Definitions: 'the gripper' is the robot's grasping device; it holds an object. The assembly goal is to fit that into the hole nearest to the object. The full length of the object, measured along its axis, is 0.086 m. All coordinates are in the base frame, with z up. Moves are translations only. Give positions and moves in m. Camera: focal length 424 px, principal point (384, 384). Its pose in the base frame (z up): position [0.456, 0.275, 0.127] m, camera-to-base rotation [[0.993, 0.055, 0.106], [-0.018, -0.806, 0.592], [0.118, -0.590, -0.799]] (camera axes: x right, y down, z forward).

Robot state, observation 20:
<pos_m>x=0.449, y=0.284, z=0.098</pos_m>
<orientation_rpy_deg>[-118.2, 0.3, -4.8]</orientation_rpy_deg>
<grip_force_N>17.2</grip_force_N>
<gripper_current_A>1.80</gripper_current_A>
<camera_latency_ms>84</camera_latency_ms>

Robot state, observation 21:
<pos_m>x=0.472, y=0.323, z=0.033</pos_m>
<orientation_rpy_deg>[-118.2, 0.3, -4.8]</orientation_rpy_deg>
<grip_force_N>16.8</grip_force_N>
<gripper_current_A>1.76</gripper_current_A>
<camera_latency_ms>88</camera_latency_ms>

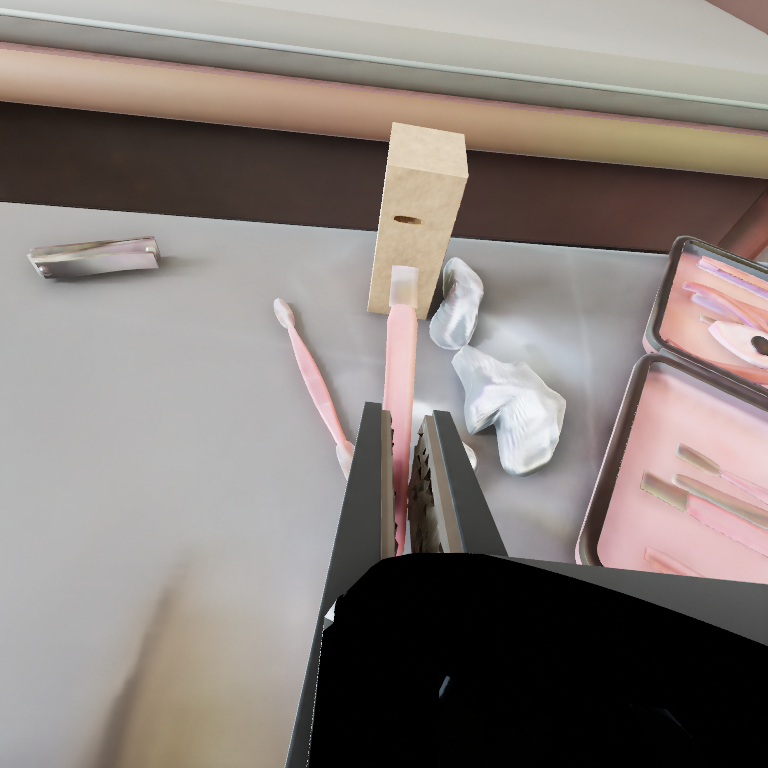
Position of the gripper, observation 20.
x=0.449, y=0.284, z=0.098
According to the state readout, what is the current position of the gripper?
x=0.472, y=0.323, z=0.033
